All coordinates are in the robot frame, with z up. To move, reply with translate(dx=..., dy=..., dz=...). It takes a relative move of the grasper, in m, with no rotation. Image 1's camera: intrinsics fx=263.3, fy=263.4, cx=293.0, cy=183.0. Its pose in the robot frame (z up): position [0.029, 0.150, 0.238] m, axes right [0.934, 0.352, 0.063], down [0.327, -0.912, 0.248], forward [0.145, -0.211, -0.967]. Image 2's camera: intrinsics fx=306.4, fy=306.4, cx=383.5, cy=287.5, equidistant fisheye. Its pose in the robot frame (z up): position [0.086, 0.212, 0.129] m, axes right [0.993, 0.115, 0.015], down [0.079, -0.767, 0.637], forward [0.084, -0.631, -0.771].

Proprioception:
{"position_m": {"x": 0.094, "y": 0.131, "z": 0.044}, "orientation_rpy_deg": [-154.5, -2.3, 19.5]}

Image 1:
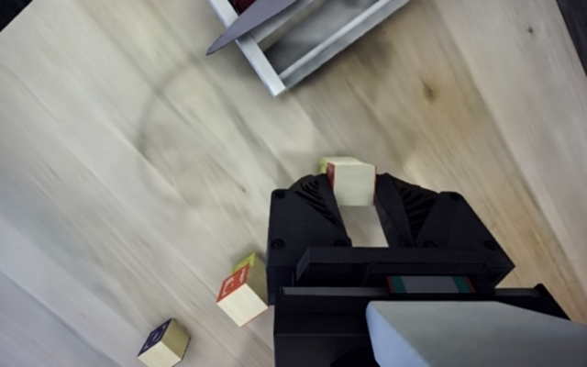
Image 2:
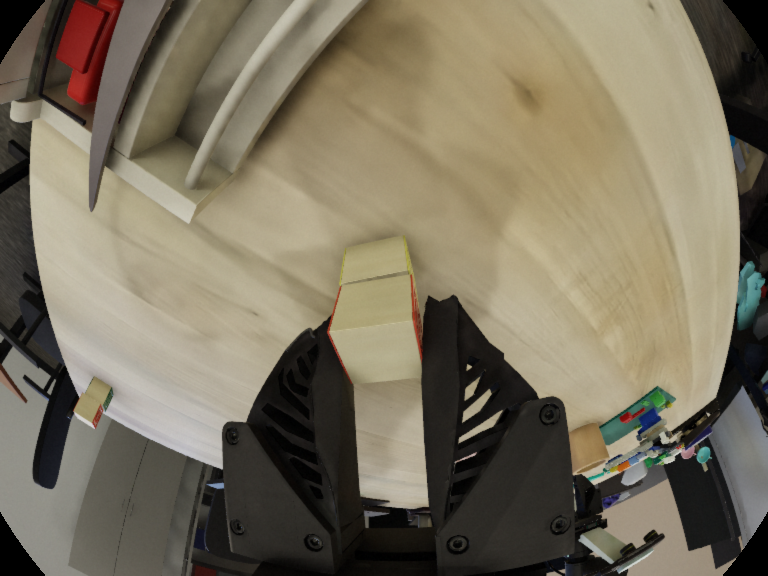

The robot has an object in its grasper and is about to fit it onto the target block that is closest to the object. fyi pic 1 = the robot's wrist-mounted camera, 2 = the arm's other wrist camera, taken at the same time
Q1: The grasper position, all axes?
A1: {"x": 0.094, "y": 0.131, "z": 0.044}
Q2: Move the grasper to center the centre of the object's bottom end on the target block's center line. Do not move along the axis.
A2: translate(dx=0.000, dy=0.000, dz=0.000)
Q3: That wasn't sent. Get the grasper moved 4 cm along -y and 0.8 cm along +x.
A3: translate(dx=0.008, dy=-0.040, dz=0.000)
